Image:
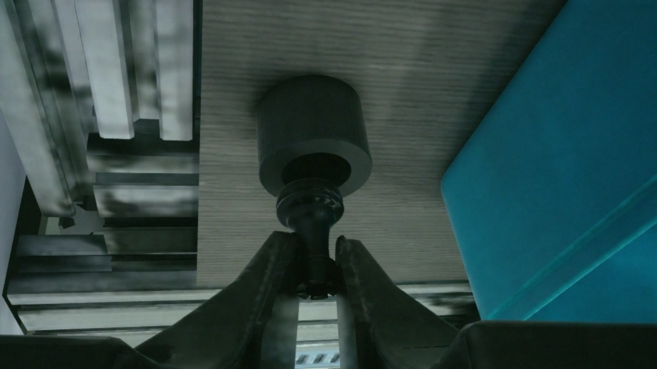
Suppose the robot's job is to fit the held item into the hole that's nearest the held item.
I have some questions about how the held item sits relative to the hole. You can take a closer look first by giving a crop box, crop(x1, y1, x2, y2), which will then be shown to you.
crop(190, 130, 410, 350)
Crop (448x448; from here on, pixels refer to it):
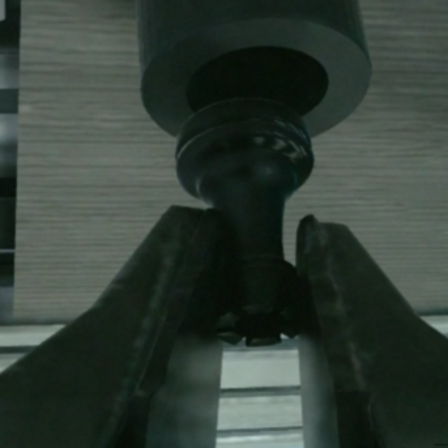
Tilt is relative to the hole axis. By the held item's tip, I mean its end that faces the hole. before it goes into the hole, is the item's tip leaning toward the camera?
no
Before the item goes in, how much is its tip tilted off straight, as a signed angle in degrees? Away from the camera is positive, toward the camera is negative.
+3°
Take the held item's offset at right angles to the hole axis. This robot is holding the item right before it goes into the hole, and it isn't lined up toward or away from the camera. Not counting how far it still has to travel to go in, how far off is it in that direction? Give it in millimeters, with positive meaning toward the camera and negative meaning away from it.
+0.9 mm
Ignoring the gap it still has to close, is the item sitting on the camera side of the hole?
Yes
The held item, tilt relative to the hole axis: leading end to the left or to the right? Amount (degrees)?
0°
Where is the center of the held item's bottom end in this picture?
(241, 136)
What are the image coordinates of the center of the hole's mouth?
(257, 89)
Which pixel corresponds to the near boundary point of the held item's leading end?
(236, 96)
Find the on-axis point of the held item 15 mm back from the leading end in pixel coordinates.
(252, 236)
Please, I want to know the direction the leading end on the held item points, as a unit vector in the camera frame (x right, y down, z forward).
[-0.10, -0.80, 0.60]
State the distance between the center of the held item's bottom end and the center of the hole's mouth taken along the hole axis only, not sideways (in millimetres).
7.7
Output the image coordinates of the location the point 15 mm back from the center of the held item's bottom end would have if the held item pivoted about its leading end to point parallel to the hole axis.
(253, 238)
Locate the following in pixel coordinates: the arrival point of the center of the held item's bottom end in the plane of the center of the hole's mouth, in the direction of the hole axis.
(236, 88)
